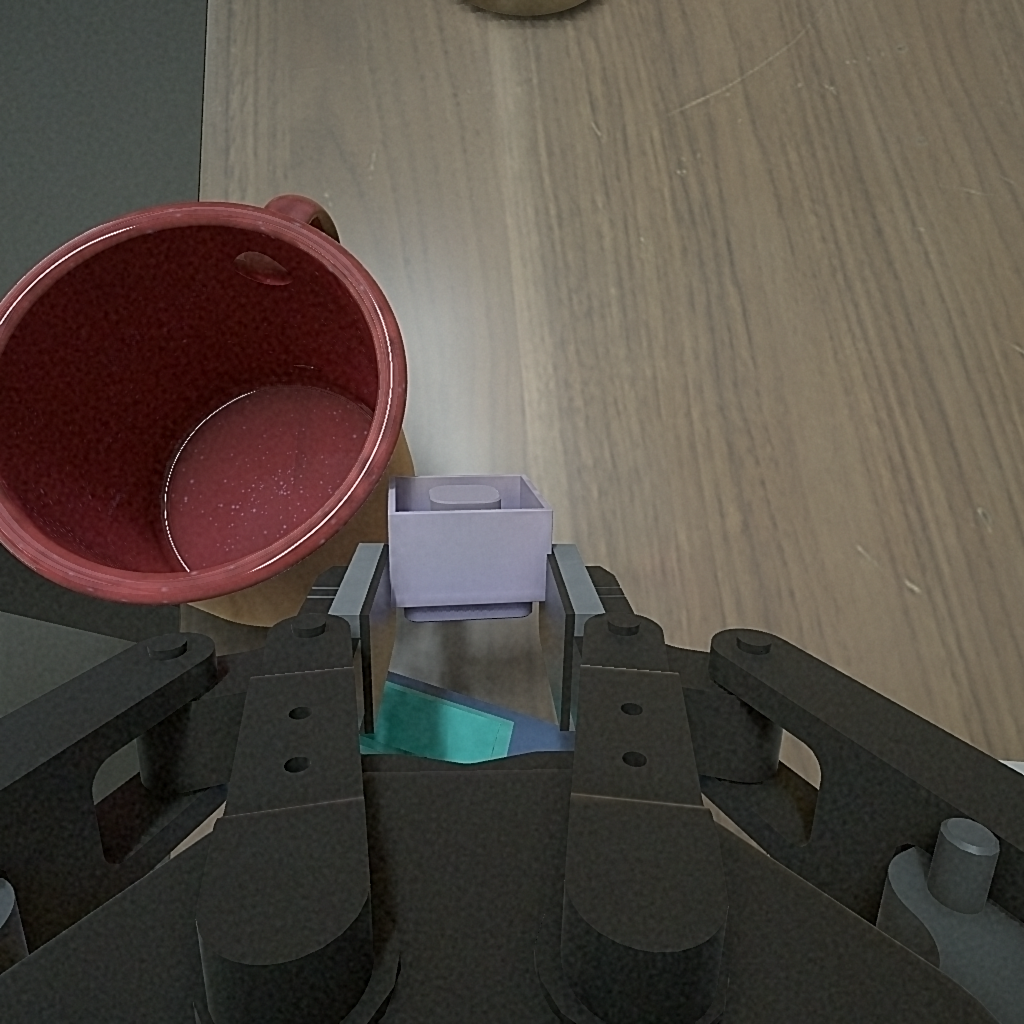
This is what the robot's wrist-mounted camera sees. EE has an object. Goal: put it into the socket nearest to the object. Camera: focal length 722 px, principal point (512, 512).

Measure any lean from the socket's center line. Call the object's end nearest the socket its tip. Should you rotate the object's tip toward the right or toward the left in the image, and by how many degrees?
Toward the left, 15.1°

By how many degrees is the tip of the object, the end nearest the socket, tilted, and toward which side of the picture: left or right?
15.1° to the right

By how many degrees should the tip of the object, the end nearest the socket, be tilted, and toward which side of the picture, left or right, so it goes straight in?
15.1° to the left

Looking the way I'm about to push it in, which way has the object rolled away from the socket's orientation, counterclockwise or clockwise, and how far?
Counterclockwise, 15.6°.

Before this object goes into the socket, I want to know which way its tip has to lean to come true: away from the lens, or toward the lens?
Toward the lens

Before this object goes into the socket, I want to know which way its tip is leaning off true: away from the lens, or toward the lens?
Away from the lens

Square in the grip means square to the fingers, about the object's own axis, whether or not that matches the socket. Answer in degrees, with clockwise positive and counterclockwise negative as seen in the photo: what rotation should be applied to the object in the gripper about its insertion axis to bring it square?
+5.6°

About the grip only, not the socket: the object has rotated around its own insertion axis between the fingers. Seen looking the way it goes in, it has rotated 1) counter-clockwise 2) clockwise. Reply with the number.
1

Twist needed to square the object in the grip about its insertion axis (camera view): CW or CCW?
CW

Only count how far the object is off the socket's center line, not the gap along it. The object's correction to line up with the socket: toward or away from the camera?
Toward

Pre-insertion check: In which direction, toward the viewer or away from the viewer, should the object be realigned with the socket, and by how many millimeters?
Toward the viewer, 2.2 mm
